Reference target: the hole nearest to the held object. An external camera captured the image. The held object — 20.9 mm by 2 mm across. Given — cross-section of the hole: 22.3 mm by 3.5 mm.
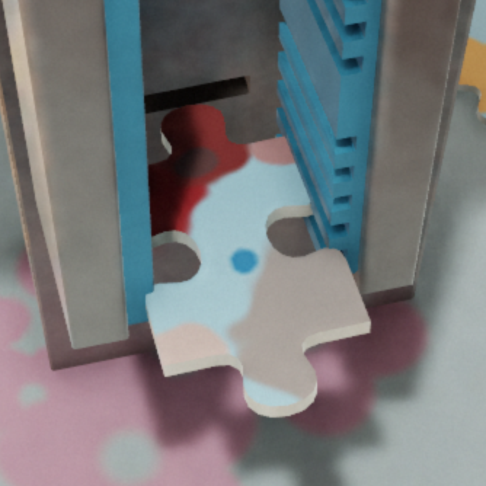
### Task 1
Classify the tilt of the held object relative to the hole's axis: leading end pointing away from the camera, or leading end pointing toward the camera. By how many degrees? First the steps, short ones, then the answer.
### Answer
If it were straight, the held object would be seen about 54° from end-on
It's seen about 46° from end-on
Its rear end leans 54 - 46 = 8° toward the camera, so its leading end points away from the camera
Answer: 8° away

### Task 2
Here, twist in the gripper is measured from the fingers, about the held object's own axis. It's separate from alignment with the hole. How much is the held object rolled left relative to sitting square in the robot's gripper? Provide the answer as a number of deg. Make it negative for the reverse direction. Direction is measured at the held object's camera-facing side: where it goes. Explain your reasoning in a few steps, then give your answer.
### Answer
Across its leading end, its midline runs from (159, 116) to (213, 105)
Square in the fingers, that would run from (159, 115) to (213, 105)
So it's rolled about 2° left
Answer: 2

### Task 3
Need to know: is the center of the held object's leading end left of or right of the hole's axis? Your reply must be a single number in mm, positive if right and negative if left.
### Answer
3.3

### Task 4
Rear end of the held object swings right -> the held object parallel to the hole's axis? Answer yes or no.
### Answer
no

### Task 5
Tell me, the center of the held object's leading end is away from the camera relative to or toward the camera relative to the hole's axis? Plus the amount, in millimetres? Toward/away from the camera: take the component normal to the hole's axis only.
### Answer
3.2 mm toward

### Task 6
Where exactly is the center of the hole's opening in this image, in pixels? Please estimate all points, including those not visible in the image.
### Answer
(154, 102)

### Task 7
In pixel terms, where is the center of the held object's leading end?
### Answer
(186, 110)

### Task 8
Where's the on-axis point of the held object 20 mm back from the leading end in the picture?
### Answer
(231, 242)

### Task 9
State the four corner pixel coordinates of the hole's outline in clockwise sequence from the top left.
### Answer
(57, 112), (250, 74), (249, 93), (60, 130)

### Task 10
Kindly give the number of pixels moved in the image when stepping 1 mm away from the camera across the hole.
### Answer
5.2

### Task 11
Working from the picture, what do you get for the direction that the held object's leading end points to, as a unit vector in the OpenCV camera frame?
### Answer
[-0.19, -0.76, 0.62]

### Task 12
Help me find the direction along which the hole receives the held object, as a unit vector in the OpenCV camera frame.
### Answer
[-0.18, -0.85, 0.50]

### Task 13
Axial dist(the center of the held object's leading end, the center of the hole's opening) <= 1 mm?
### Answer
no

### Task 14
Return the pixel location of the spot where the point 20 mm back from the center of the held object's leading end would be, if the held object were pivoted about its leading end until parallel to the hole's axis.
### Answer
(227, 260)

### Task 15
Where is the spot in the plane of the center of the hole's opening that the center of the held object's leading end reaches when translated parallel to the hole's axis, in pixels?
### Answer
(177, 78)

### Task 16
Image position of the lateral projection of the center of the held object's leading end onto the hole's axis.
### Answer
(162, 134)
